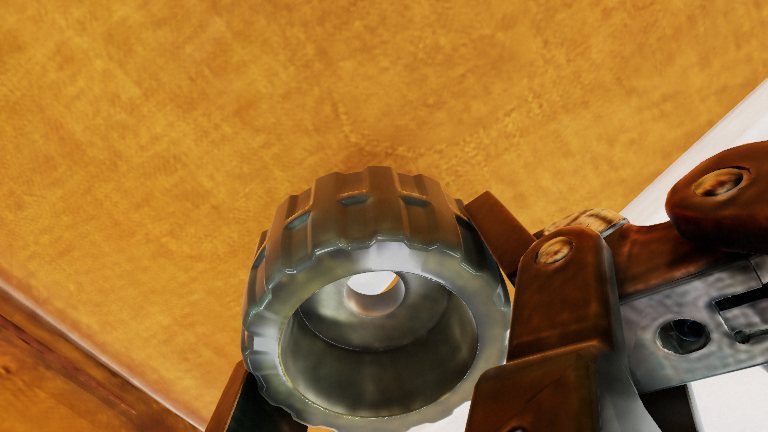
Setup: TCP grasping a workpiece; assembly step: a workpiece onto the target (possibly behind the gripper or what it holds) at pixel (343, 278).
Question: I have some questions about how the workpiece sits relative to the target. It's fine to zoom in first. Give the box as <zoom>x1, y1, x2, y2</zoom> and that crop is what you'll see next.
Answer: <zoom>180, 80, 520, 420</zoom>
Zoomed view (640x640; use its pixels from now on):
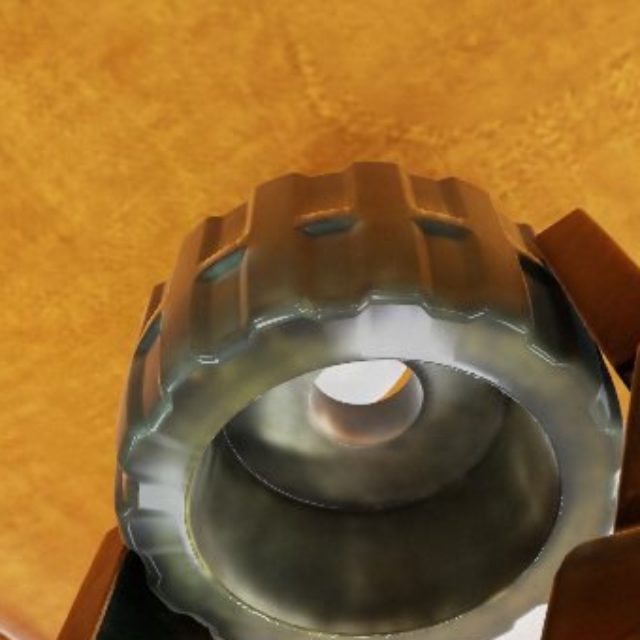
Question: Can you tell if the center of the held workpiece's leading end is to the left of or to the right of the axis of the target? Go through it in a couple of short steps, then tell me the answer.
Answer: Leading end at (361, 357), target at (307, 374)
Gap along the axis ≈ 0.8 mm
Pushed straight on, it lands at (361, 354)
Its miss has a component of 54.0 px to the right
Scale that way ≈ 7.01 px/mm
Offset = 54.0 / 7.01 = 7.7 mm
Answer: right
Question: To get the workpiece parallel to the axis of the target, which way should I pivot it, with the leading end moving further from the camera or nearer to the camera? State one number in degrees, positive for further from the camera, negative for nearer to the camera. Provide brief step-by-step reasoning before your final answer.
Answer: If it were straight, the workpiece would be seen about 34° from end-on
It's seen about 36° from end-on
Its rear end leans 36 - 34 = 2° further from the camera, so its leading end points nearer to the camera
Answer: 2
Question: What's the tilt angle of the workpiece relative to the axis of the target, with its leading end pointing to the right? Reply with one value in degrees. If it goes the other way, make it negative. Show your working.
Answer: Leading end at (361, 357)
20 mm back along its center line: (371, 454)
If it were straight, that would be at (368, 451)
The difference has a component of 2.5 px to the right
At about 8.26 px/mm, that's 2.5 / 8.26 = 0.3 mm
Its rear end leans asin(0.3 / 20) = 1° that way, so its leading end points to the left
Answer: -1
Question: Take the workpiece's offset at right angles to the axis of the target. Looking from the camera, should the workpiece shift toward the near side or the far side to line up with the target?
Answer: Far side
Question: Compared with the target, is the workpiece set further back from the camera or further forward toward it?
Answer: Further forward
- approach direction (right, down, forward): [-0.07, -0.46, 0.89]
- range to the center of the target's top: 12.4 cm
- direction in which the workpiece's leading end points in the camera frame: [-0.08, -0.48, 0.87]
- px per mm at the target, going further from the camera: 5.7
